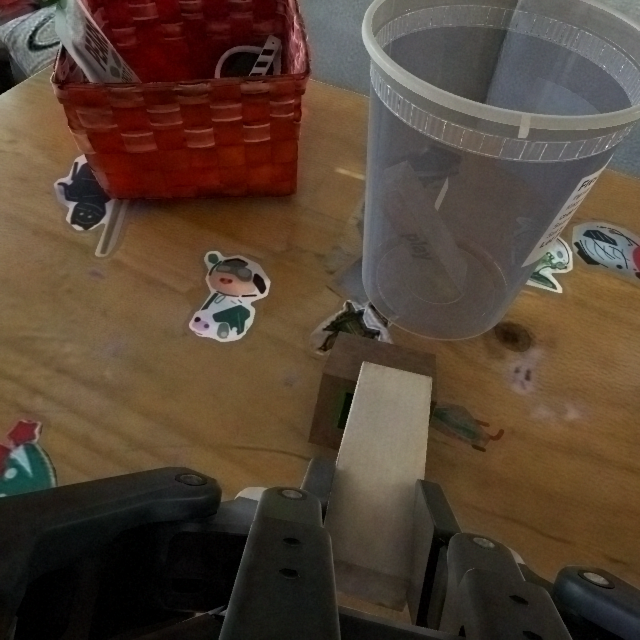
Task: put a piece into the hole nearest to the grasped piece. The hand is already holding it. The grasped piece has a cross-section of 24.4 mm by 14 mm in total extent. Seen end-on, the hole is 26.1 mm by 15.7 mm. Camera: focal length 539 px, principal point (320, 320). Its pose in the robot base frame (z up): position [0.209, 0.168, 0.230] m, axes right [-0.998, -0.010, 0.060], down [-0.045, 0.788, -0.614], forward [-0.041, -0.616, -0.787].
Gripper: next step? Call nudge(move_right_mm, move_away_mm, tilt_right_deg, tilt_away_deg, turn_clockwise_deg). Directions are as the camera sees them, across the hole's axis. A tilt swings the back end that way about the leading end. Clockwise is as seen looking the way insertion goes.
nudge(-4.8, 17.9, 1, -13, 1)
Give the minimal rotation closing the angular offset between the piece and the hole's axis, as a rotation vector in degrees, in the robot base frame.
[13, -3, 0]
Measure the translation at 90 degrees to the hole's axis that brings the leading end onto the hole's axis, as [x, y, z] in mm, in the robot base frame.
[5.4, 8.4, -15.6]
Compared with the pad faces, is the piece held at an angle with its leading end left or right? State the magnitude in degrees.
right, 2°
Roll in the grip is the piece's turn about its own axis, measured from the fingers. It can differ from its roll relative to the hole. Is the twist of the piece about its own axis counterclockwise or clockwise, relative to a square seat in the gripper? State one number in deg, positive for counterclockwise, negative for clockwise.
1
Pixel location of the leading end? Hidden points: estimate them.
(393, 383)
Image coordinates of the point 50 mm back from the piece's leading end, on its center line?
(373, 497)
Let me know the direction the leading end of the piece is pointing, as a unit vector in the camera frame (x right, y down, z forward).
[0.22, -0.53, 0.82]
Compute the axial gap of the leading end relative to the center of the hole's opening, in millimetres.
5 mm
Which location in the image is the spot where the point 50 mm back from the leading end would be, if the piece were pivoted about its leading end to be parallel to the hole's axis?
(383, 466)
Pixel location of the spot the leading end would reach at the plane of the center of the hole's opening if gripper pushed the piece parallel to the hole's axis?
(394, 378)
